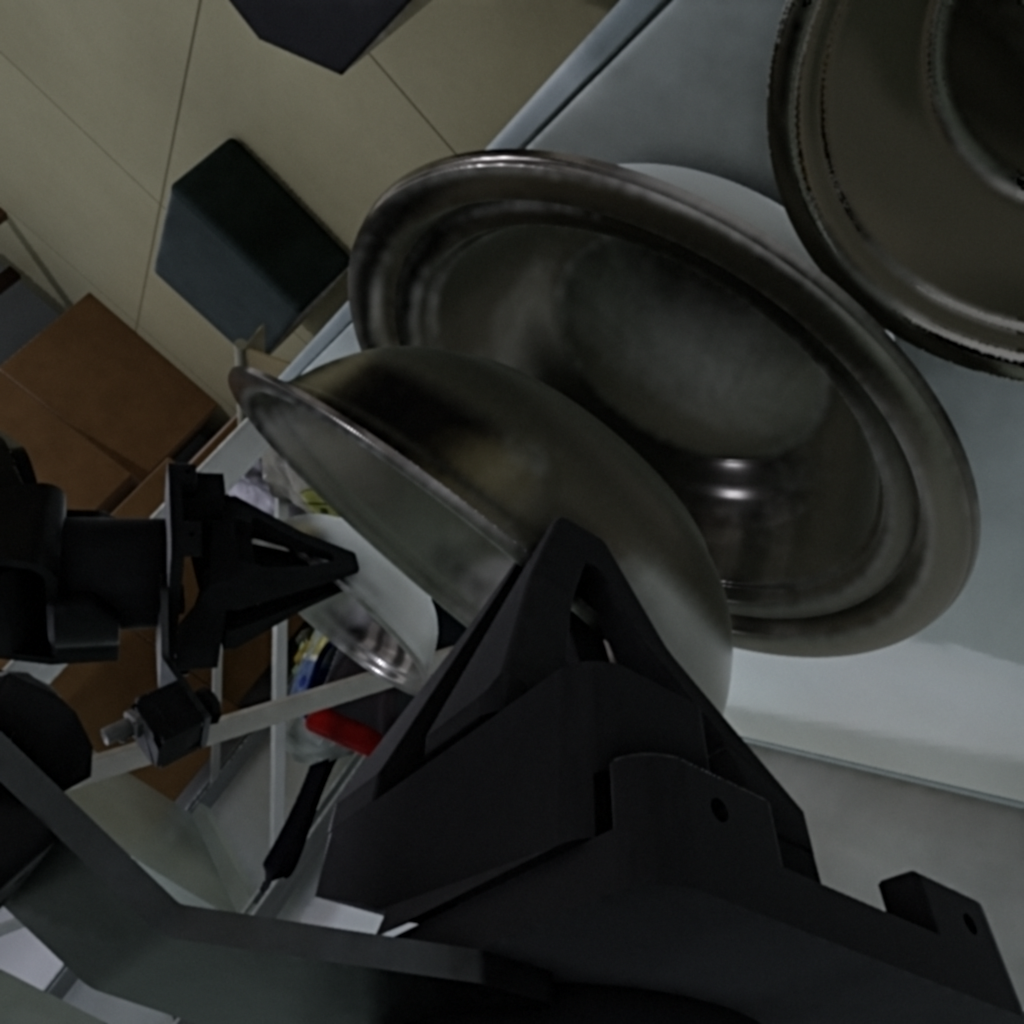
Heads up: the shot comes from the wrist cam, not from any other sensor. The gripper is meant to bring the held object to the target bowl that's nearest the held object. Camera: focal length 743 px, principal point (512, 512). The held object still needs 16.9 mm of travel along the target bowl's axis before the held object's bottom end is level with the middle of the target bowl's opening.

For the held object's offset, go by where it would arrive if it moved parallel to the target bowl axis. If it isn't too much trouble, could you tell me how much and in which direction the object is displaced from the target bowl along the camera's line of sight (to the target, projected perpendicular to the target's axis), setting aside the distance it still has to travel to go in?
4 mm toward the camera

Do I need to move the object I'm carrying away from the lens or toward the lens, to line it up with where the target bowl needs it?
I need to move it away from the lens.

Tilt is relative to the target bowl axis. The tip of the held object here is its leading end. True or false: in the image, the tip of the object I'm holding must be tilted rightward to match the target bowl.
False

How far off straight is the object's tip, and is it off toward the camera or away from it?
8°, toward the camera

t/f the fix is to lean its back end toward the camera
true

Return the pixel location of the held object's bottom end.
(565, 476)

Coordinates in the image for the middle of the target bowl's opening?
(609, 465)

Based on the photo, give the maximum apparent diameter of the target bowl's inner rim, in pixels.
629

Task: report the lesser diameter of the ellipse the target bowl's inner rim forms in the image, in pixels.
338

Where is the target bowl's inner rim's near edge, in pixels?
(748, 278)

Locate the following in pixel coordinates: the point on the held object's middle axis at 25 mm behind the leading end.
(524, 526)

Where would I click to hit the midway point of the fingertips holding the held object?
(565, 542)

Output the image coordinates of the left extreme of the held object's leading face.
(435, 374)

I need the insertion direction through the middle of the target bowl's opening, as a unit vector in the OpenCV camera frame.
[0.54, -0.75, 0.38]

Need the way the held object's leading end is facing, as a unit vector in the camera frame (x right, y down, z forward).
[0.62, -0.75, 0.24]

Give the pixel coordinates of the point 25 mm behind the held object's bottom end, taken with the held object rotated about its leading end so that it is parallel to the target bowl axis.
(530, 527)

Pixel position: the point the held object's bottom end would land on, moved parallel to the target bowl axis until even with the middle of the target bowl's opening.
(588, 444)

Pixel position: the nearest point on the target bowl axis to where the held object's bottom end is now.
(587, 497)

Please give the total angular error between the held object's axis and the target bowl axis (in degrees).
9
